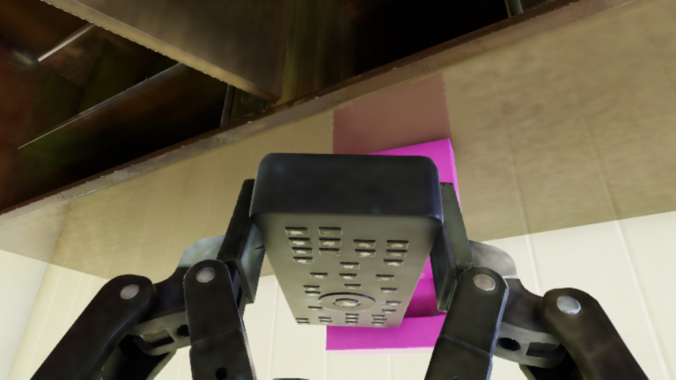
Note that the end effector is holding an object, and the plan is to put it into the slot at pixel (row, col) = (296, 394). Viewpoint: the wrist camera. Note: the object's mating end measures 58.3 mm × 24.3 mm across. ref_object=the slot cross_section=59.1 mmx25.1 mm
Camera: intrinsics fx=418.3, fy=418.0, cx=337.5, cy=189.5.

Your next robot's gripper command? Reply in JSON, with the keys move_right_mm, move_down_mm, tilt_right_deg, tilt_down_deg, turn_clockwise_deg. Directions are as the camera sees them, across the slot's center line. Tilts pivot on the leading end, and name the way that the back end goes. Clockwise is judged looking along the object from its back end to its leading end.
{"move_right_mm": 25.3, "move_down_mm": -6.1, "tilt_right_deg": -20, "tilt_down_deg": 3, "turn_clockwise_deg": -1}

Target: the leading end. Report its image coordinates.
[347, 307]

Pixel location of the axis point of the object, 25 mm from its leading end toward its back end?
[347, 293]

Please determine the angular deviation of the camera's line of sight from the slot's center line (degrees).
20

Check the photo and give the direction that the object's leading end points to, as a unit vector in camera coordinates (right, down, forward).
[0.02, 0.52, 0.85]

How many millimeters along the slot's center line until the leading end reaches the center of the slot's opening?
10.2 mm

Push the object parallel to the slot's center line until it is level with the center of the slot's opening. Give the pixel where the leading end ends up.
[353, 310]
